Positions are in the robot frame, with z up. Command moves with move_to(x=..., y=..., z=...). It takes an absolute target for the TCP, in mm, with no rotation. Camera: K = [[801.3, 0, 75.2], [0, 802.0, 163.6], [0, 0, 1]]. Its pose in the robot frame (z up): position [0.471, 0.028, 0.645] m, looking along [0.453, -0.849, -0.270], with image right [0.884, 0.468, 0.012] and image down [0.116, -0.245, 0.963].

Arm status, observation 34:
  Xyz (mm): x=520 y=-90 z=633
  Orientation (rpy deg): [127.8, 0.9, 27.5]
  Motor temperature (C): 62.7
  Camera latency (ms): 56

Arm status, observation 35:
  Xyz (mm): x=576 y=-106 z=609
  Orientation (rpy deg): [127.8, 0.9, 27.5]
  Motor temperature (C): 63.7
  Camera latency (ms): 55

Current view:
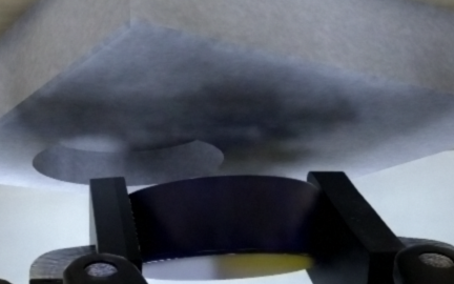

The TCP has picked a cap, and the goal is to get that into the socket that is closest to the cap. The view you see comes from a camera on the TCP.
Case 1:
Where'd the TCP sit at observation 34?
x=520 y=-90 z=633

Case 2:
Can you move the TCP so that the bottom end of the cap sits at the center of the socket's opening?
move_to(x=563, y=-120, z=599)

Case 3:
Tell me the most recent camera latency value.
55 ms
